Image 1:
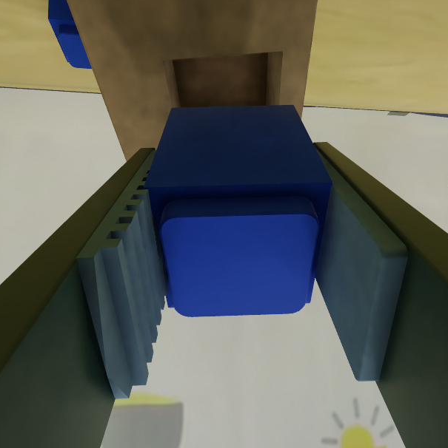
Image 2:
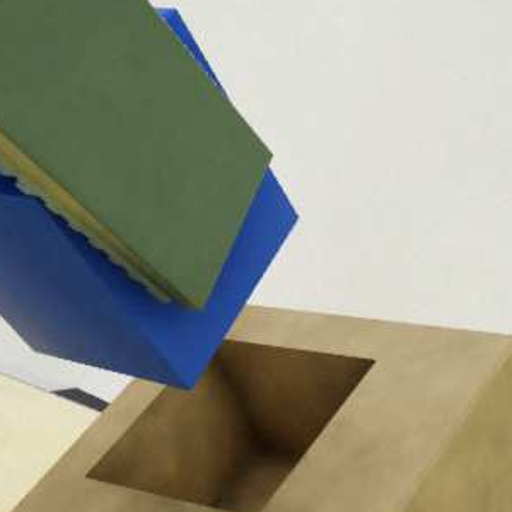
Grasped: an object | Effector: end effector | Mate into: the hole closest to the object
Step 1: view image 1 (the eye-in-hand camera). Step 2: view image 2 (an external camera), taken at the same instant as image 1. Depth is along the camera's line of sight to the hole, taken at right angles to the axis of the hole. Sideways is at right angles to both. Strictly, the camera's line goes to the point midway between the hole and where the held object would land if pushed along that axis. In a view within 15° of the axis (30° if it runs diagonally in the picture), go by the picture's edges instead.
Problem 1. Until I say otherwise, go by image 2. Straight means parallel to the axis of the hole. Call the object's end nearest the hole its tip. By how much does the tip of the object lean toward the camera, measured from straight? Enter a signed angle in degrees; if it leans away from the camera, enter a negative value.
-10.5°

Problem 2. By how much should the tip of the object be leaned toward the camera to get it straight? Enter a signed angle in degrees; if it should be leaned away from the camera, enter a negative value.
10.5°

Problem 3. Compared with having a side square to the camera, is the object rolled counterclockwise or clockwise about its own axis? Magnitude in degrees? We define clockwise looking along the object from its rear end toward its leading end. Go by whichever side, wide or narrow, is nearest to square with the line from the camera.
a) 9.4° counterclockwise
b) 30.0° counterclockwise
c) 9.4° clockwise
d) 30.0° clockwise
b

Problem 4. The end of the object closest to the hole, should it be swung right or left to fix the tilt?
It should be swung left.

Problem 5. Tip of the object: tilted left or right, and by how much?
Right by 8.6°
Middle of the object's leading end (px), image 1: x=233, y=160
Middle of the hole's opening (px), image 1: x=226, y=108
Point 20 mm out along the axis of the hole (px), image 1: x=231, y=146
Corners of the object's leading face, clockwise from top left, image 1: x=170, y=107, x=294, y=104, x=284, y=204, x=183, y=207
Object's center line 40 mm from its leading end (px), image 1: x=239, y=259
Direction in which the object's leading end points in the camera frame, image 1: [-0.03, -0.59, 0.80]
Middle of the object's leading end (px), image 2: x=165, y=286
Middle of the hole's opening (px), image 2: x=230, y=418
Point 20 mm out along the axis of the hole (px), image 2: x=183, y=321
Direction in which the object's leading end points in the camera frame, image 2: [0.36, 0.55, 0.75]
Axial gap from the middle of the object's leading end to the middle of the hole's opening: 26.7 mm
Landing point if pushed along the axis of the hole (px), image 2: x=229, y=418
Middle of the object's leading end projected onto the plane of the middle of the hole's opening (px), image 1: x=226, y=108
